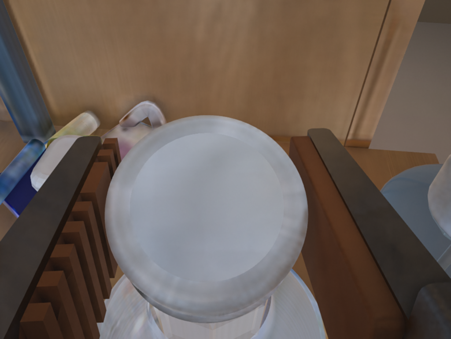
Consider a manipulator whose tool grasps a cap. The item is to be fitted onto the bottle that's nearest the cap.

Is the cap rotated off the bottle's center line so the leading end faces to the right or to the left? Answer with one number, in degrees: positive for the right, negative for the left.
0
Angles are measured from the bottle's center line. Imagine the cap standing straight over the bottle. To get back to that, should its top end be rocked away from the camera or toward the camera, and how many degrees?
Away from the camera, 22 degrees.
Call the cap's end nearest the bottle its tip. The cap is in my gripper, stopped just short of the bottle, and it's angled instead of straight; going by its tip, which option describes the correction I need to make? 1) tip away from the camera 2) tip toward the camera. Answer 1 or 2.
2
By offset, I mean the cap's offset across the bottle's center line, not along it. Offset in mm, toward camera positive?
-3 mm
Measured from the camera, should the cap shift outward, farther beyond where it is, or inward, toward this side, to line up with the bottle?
Inward
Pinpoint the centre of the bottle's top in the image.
(210,260)
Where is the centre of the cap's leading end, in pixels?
(207,229)
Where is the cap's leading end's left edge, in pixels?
(119,230)
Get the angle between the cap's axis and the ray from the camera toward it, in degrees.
12 degrees
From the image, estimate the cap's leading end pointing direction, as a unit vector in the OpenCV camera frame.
[-0.04, 0.35, 0.93]
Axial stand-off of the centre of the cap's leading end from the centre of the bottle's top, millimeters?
6 mm
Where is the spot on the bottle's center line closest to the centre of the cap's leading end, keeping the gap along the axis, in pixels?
(210,243)
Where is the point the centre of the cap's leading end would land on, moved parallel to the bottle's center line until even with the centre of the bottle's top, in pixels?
(207,247)
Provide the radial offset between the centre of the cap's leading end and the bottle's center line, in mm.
3 mm
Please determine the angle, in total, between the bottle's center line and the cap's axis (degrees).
22 degrees
